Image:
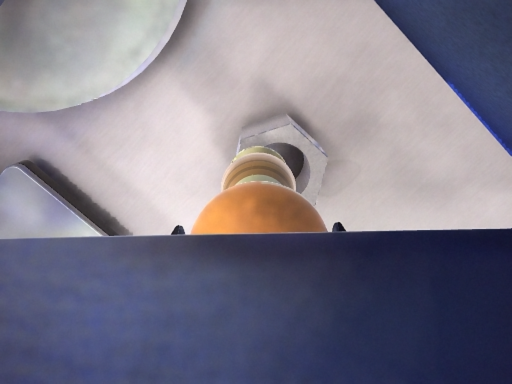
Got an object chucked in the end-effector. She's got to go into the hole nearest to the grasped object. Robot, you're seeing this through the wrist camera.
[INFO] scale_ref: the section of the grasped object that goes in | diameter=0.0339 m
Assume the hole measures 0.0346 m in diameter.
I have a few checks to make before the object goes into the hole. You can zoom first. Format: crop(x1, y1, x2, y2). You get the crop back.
crop(160, 80, 350, 270)
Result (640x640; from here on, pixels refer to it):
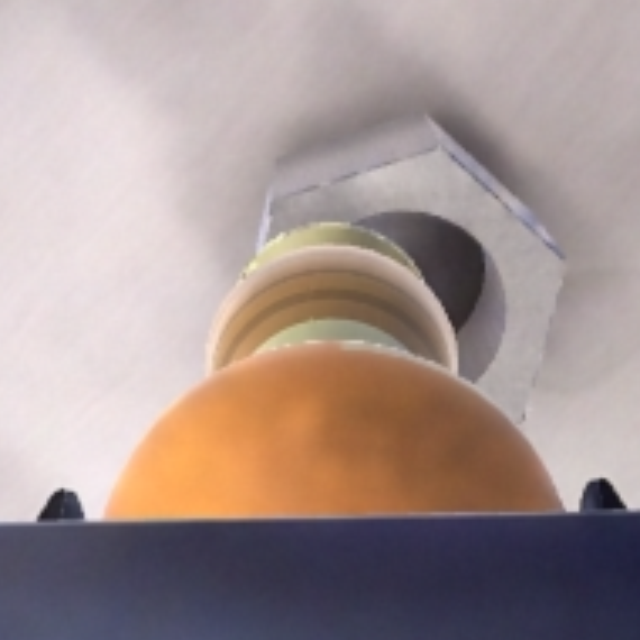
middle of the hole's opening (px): (401, 314)
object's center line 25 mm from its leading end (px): (331, 376)
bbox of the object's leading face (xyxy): [230, 222, 431, 415]
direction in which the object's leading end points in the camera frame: [0.00, -0.33, 0.94]
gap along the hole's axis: 22.8 mm
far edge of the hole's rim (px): (417, 412)
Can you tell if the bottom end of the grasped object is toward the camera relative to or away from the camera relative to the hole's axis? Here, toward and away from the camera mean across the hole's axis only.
toward
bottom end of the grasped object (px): (330, 321)
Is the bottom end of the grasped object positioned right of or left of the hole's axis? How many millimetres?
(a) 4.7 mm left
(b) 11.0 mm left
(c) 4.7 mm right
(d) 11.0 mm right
b
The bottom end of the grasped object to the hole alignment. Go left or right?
right
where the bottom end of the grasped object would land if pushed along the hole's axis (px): (327, 282)
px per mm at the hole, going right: 6.1
